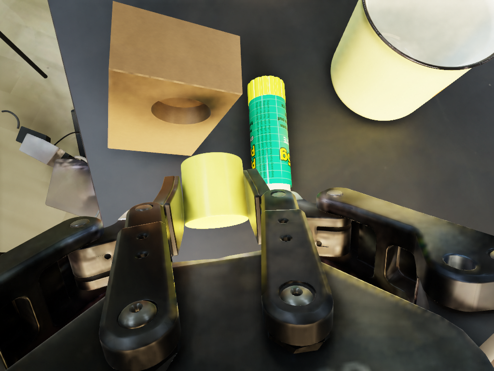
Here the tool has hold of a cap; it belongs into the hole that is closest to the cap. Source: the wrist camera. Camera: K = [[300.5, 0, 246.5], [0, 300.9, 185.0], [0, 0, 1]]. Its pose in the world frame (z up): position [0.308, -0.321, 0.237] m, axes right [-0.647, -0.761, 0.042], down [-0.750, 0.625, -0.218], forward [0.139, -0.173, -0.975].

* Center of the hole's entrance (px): [181, 112]
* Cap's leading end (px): [211, 164]
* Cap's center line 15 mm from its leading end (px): [214, 193]
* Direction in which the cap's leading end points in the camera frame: [-0.12, -0.95, 0.29]
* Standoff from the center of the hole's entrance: 3.6 cm
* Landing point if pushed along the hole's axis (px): [210, 99]
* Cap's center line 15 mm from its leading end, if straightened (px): [212, 194]

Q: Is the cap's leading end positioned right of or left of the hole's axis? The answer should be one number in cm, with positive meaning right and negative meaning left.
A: 1.6

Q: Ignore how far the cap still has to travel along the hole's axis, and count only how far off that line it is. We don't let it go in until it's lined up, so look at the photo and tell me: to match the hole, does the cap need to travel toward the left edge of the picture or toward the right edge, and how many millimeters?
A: Toward the left edge, 16 mm

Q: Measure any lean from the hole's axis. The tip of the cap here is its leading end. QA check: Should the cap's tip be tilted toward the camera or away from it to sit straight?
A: The tip should be tilted 5.3° toward the camera.

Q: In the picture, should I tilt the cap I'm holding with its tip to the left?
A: No

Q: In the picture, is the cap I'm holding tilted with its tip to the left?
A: Yes

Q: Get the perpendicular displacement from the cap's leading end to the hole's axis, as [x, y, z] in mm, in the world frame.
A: [10.6, 13.7, -14.3]

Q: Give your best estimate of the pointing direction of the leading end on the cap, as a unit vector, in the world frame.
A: [0.83, -0.55, -0.08]

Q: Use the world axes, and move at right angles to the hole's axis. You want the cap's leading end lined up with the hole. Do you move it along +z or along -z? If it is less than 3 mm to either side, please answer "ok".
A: -z

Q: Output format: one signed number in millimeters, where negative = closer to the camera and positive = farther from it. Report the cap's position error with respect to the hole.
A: -16

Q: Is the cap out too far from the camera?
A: No
